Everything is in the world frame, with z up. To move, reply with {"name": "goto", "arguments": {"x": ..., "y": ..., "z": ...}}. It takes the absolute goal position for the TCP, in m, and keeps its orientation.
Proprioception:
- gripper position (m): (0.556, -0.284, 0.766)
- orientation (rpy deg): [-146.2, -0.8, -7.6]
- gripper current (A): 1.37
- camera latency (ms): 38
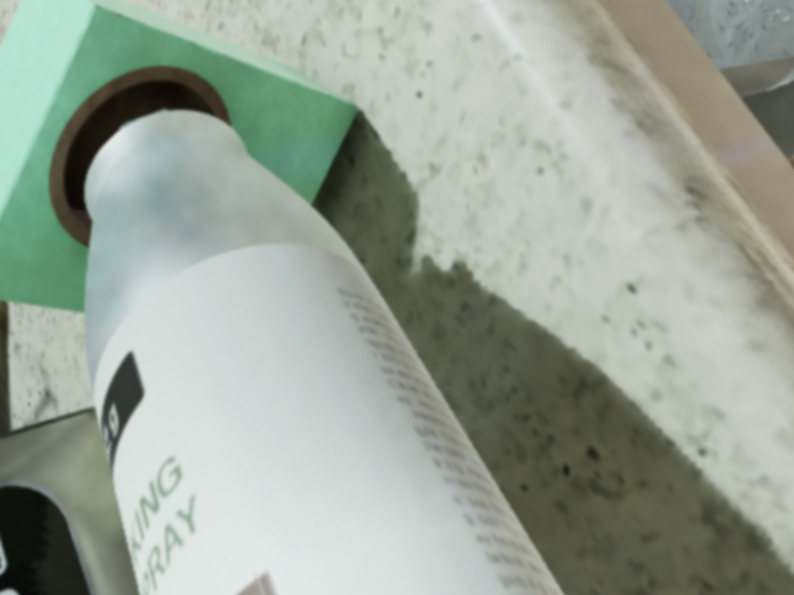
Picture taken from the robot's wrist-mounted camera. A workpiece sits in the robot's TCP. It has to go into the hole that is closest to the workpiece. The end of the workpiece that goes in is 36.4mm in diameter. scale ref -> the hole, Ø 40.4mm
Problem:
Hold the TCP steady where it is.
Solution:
{"name": "goto", "arguments": {"x": 0.556, "y": -0.284, "z": 0.766}}
